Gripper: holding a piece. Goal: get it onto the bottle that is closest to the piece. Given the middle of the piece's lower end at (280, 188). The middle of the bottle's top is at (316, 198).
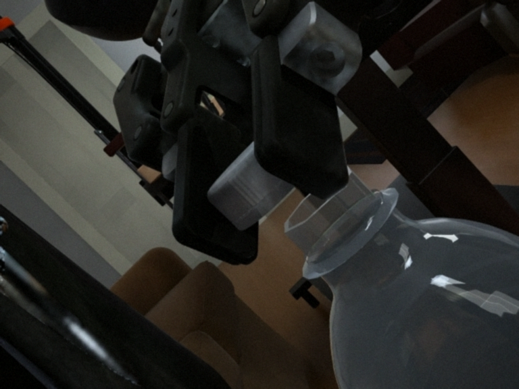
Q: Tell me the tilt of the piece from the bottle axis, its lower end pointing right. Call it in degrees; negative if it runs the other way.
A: 1

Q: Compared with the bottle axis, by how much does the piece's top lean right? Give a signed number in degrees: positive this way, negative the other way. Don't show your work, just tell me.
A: -1

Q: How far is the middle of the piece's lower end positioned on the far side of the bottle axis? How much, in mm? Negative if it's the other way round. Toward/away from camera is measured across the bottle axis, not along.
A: 1

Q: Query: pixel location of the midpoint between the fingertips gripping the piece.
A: (256, 216)

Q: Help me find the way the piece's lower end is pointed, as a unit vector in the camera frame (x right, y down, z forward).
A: [0.71, 0.69, 0.12]

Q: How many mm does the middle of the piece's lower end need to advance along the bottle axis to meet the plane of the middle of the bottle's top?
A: 8 mm

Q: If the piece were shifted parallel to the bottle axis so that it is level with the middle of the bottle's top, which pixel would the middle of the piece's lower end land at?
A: (302, 211)

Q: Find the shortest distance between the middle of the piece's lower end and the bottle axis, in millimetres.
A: 5

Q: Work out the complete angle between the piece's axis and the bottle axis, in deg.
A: 1
